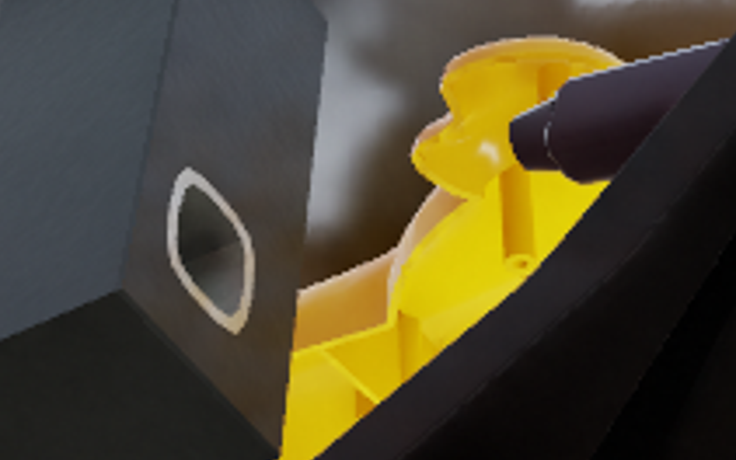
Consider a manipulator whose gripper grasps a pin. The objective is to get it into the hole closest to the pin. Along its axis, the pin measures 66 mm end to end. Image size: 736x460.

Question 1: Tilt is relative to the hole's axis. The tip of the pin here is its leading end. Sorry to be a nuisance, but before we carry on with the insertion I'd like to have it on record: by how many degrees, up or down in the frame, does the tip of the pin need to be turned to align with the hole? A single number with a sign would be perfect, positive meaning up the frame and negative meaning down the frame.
-8.2°
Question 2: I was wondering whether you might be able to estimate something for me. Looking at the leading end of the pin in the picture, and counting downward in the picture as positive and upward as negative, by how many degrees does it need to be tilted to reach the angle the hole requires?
+8.2°
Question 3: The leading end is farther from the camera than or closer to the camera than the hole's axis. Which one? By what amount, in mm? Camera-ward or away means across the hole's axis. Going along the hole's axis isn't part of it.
3.7 mm closer
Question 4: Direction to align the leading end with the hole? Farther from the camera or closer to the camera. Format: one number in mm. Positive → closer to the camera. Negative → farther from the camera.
-3.7
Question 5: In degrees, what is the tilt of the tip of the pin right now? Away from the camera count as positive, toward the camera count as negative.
+11.1°
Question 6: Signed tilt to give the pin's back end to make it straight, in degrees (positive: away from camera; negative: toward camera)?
+11.1°
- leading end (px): (523, 144)
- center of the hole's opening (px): (211, 249)
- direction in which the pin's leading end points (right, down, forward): [-0.85, 0.20, 0.49]
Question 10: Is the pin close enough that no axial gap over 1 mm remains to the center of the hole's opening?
no
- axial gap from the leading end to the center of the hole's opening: 35.5 mm
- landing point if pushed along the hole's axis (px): (205, 278)
